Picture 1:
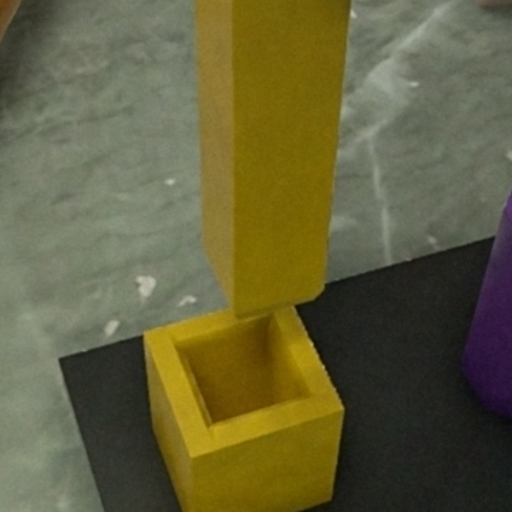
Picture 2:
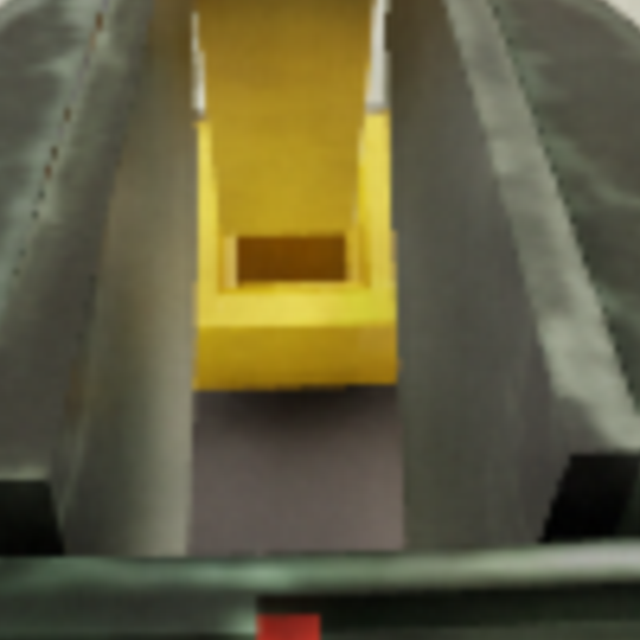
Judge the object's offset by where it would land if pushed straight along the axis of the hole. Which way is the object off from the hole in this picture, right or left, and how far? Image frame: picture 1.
Right, 3 mm

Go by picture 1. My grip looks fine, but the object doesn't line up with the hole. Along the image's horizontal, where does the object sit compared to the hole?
To the right of it.

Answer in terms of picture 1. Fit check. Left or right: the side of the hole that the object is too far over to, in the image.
Right
